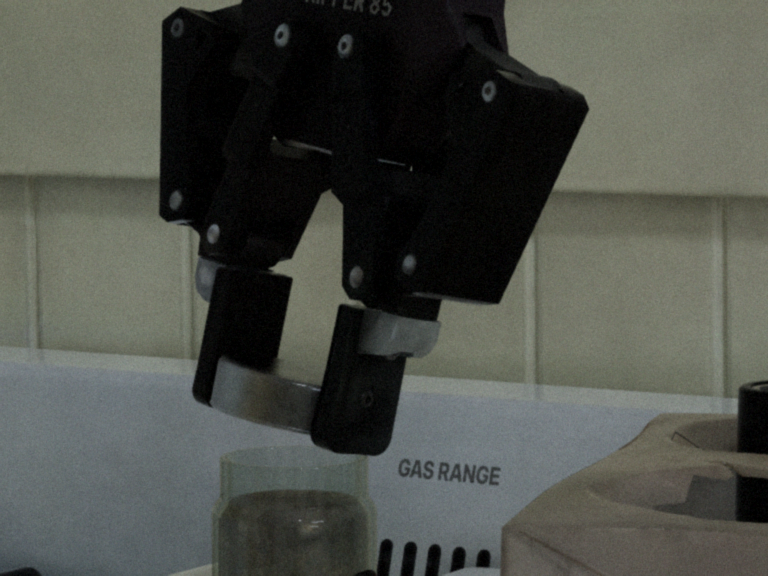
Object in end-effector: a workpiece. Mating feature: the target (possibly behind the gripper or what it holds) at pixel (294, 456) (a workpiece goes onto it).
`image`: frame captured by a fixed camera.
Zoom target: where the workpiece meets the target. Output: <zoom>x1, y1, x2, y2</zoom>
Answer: <zoom>140, 270, 400, 530</zoom>
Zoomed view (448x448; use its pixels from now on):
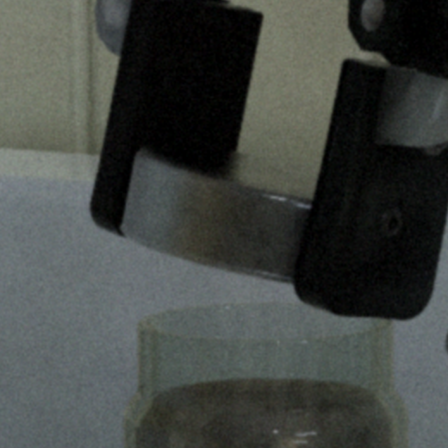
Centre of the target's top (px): (265, 321)
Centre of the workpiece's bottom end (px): (264, 259)
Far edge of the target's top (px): (265, 302)
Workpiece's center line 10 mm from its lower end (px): (277, 194)
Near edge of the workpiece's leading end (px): (265, 280)
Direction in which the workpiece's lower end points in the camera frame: [-0.20, 0.98, 0.08]
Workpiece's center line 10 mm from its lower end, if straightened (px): (264, 193)
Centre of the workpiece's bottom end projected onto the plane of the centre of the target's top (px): (265, 320)
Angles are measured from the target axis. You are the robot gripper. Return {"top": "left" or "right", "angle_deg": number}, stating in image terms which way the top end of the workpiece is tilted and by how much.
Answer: {"top": "right", "angle_deg": 11}
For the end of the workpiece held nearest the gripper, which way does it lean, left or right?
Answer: right
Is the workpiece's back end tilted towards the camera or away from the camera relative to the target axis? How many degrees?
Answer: 0°
